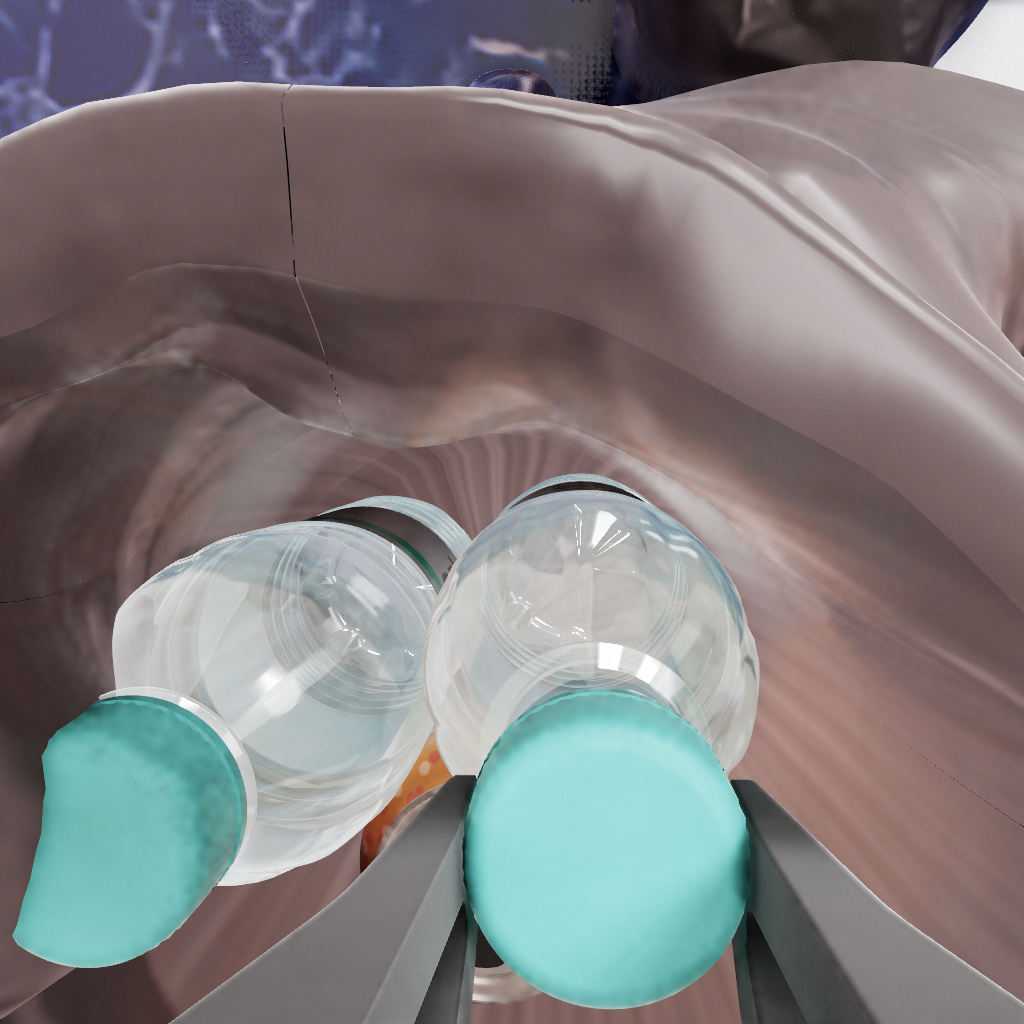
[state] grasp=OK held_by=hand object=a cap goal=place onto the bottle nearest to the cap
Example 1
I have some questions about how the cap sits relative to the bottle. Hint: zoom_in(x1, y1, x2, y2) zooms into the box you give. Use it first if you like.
zoom_in(350, 480, 830, 960)
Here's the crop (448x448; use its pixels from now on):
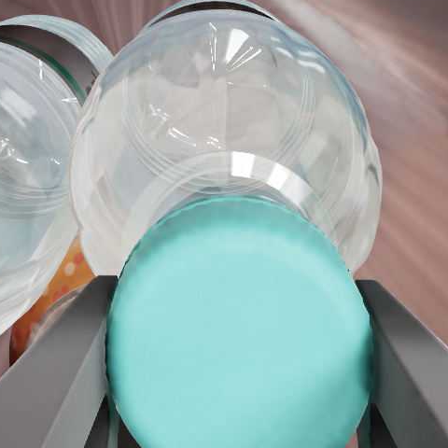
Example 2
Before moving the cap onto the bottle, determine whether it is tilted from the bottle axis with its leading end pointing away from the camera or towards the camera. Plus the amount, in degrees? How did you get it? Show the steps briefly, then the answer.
Leading end at [234, 315]
10 mm back along its center line: [237, 342]
If it were straight, that would be at [237, 349]
The difference has a component of 7.1 px towards the camera
At about 8.24 px/mm, that's 7.1 / 8.24 = 0.9 mm
Its rear end leans asin(0.9 / 10) = 5° that way, so its leading end points away from the camera
=> away, 5°
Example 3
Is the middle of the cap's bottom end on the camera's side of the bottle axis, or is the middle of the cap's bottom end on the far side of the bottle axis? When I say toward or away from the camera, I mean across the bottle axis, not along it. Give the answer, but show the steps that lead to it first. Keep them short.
Leading end at [234, 315], bottle at [228, 259]
Gap along the axis ≈ 15.2 mm
Pushed straight on, it lands at [231, 272]
Its miss has a component of 13.3 px away from the camera
Scale that way ≈ 6.65 px/mm
Offset = 13.3 / 6.65 = 2.0 mm
=> far side
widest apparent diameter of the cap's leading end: 246 px
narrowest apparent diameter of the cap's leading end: 239 px
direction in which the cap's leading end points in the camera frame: [0.07, 0.01, 1.00]
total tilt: 5°
